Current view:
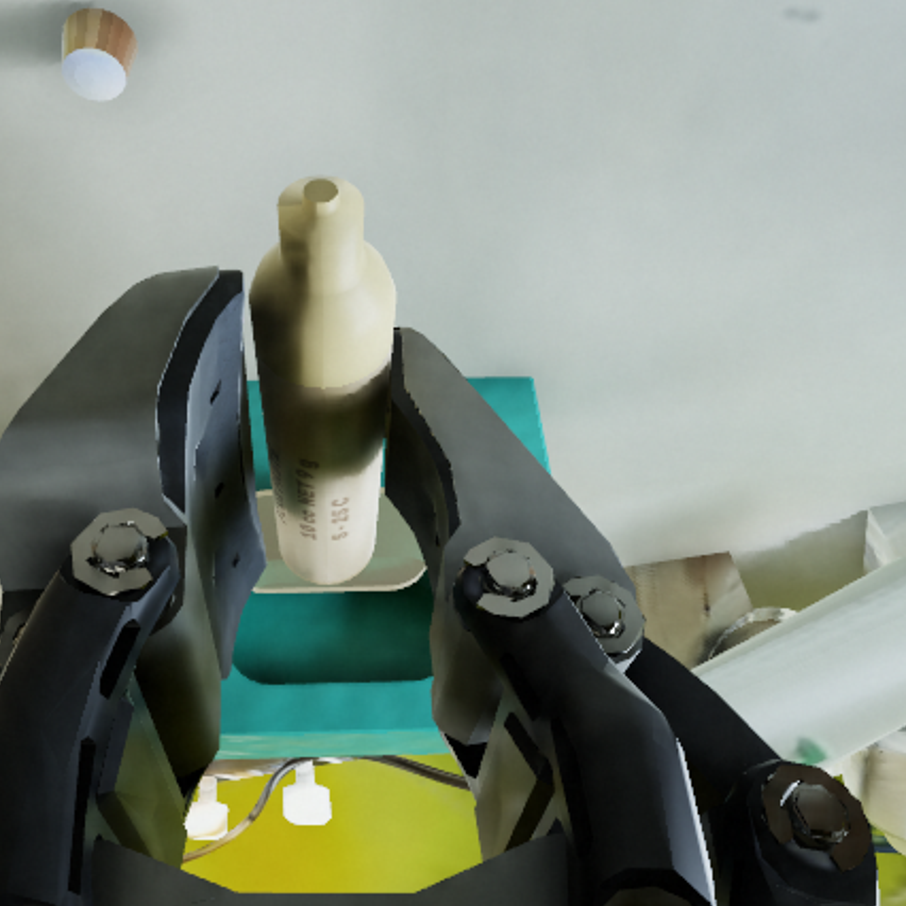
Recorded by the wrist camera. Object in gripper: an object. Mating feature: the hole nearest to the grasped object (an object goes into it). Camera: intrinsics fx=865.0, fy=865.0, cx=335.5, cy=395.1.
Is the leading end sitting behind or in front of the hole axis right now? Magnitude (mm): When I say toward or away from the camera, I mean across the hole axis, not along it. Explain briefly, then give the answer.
Leading end at (326, 541), hole at (340, 618)
Gap along the axis ≈ 1.0 mm
Pushed straight in, it lands at (326, 543)
Its miss has a component of 74.8 px away from the viewer
Scale that way ≈ 5.03 px/mm
Offset = 74.8 / 5.03 = 14.9 mm
Answer: behind, 14.9 mm
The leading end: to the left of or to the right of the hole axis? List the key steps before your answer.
Leading end at (326, 541), hole at (340, 618)
Gap along the axis ≈ 1.0 mm
Pushed straight in, it lands at (326, 543)
Its miss has a component of 13.5 px to the left
Scale that way ≈ 5.32 px/mm
Offset = 13.5 / 5.32 = 2.5 mm
Answer: left
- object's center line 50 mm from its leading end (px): (324, 392)
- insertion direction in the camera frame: [0.00, 0.57, 0.82]
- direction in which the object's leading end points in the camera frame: [0.00, 0.57, 0.82]
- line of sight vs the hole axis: 20°
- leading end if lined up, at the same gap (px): (340, 616)
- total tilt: 0°
